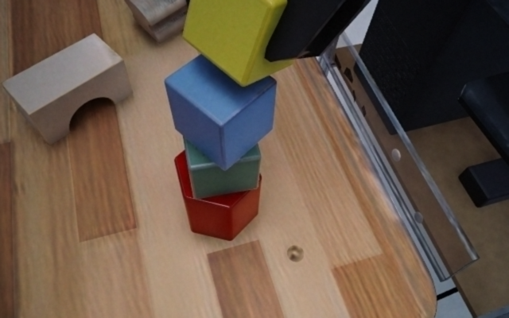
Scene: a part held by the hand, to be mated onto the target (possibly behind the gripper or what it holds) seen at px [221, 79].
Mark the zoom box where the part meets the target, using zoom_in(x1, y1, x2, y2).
zoom_in(130, 0, 360, 230)
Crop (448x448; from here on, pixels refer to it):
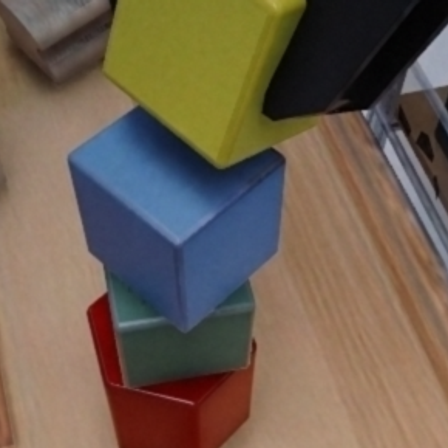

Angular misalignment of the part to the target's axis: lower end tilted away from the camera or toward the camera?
Toward

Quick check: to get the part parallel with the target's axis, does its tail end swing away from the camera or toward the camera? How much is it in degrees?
Toward, 13°

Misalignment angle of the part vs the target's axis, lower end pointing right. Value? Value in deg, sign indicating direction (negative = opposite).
-15

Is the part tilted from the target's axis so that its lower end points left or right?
Left

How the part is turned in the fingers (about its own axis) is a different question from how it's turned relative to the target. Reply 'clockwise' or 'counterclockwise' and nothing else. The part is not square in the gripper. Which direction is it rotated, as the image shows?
clockwise

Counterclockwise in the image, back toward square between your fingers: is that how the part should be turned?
Yes

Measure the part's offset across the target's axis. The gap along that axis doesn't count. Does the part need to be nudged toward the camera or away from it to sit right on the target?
Toward it

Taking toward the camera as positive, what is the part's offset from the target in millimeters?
-5.5 mm

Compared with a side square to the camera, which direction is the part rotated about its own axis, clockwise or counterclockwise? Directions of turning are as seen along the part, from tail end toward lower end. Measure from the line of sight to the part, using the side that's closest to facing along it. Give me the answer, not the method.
Clockwise

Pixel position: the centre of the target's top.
[177, 154]

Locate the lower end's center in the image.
[212, 103]

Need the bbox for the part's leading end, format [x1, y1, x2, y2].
[97, 44, 318, 175]

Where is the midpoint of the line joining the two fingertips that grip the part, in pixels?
[225, 60]

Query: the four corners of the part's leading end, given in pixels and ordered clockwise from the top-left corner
[97, 75], [206, 44], [318, 128], [218, 175]

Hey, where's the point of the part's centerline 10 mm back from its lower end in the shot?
[229, 54]

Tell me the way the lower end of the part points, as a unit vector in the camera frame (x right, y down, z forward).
[-0.32, 0.66, 0.68]

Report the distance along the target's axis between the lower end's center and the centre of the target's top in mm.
7.6 mm

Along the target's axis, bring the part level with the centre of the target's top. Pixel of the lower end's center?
[211, 133]
